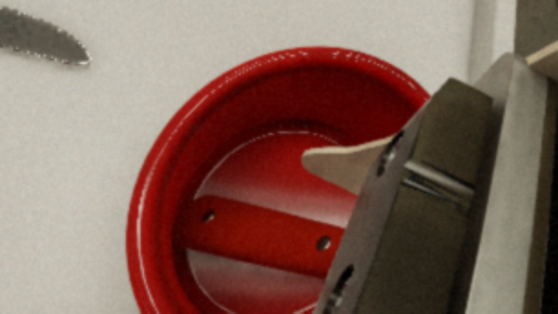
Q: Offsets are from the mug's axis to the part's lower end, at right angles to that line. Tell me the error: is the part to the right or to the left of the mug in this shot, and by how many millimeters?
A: To the right, 5.4 millimeters
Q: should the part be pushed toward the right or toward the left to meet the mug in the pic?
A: toward the left
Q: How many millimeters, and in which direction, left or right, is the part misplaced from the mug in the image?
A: 5.4 mm, right
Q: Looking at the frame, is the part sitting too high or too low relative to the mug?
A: Too high
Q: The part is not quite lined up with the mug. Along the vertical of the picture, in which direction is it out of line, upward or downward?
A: Upward
